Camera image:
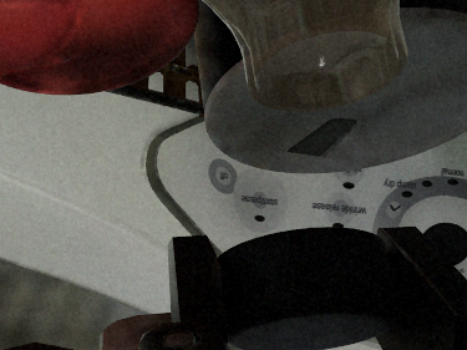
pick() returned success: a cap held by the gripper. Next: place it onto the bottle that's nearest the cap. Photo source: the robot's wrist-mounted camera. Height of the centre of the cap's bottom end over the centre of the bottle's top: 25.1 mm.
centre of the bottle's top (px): (326, 73)
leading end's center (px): (297, 257)
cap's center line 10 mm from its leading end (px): (304, 312)
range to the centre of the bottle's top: 15.9 cm
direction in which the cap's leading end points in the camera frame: [-0.05, -0.93, 0.36]
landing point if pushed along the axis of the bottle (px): (279, 131)
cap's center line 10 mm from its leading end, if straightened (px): (305, 311)

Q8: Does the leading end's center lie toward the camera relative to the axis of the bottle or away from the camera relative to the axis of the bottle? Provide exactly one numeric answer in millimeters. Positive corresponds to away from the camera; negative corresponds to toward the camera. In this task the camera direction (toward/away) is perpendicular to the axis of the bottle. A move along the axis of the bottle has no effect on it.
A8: +17.8

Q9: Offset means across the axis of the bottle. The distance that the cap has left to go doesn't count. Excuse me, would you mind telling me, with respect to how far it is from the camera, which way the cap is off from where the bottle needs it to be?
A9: Too far from the camera
